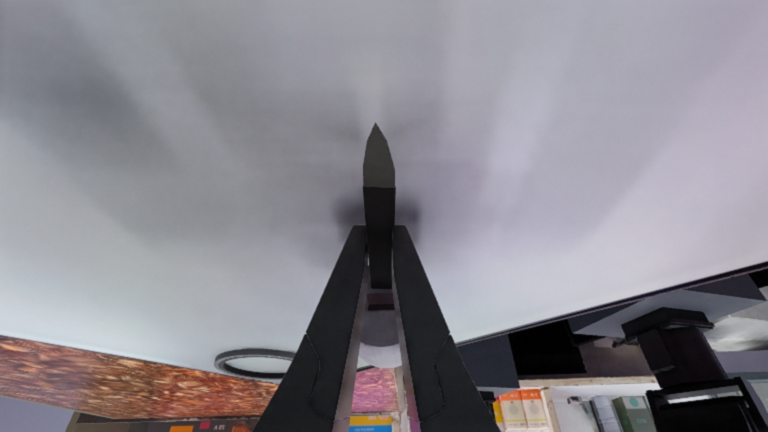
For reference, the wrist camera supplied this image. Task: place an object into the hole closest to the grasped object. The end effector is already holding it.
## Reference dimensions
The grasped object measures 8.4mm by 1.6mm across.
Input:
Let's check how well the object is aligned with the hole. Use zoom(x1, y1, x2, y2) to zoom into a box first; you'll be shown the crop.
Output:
zoom(350, 220, 450, 320)
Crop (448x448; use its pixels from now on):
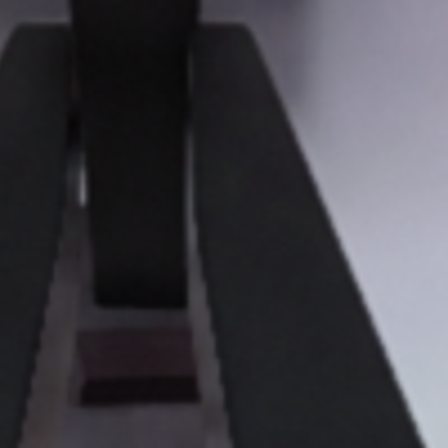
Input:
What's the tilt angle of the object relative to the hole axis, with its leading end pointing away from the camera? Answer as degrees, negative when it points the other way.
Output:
1
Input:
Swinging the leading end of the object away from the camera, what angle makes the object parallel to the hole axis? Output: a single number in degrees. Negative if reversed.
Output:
-1
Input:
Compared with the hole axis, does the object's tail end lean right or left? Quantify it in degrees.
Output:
Right, 4 degrees
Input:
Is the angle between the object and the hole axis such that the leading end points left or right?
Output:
Left
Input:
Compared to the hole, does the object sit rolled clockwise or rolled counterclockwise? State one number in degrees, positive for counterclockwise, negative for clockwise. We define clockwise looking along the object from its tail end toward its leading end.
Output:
-3
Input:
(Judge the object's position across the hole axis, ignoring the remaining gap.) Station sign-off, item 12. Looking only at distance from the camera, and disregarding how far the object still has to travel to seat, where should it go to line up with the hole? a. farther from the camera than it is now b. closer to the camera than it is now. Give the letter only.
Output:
b
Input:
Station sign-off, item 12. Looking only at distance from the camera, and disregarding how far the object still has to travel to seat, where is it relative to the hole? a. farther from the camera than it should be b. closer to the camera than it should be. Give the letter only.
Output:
a
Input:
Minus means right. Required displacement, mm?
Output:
0.7 mm
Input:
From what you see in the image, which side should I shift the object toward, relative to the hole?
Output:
The left
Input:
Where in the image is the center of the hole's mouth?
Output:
(144, 365)
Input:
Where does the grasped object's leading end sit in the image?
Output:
(141, 301)
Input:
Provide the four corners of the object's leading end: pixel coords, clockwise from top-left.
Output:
(94, 291), (189, 295), (189, 312), (93, 308)
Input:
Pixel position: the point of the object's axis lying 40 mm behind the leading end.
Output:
(136, 47)
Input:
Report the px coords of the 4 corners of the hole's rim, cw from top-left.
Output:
(66, 330), (222, 324), (225, 402), (64, 407)
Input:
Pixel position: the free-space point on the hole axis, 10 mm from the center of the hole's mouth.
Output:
(135, 317)
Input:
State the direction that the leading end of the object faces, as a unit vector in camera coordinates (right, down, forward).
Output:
[0.00, 0.59, 0.81]
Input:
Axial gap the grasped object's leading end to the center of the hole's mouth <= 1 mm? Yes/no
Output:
No
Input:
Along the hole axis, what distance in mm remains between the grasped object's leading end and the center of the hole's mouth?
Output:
3.8 mm
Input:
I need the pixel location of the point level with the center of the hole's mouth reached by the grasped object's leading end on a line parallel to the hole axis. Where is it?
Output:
(144, 320)
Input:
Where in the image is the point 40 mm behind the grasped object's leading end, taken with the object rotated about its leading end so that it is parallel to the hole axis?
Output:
(97, 42)
